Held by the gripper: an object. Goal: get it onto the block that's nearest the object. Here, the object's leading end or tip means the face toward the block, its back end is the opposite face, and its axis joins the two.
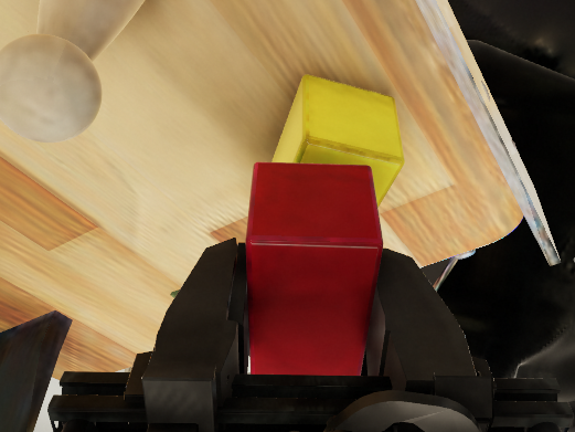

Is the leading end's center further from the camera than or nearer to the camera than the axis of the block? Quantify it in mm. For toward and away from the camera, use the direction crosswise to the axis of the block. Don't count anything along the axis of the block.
Nearer, 2.8 mm

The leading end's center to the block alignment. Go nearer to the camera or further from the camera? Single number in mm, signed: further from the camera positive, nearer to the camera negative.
2.8

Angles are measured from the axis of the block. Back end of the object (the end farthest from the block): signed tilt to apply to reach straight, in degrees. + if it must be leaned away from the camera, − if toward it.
8°

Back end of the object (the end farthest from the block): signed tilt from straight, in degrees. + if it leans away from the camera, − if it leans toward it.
-8°

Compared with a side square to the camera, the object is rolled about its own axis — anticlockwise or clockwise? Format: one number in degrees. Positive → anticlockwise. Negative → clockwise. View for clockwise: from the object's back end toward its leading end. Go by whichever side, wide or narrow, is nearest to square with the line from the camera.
-3

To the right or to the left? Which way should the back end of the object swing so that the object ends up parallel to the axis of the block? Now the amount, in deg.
0°

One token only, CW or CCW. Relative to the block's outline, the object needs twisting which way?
CW
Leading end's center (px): [307, 249]
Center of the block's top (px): [320, 223]
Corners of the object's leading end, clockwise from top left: [253, 159], [372, 162], [350, 320], [256, 318]
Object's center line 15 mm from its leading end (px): [308, 288]
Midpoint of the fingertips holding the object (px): [308, 281]
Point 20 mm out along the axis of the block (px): [321, 277]
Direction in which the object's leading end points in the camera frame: [-0.01, -0.66, 0.75]

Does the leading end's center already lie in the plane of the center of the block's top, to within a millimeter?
No
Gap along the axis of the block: 12.2 mm
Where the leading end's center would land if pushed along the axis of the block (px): [307, 217]
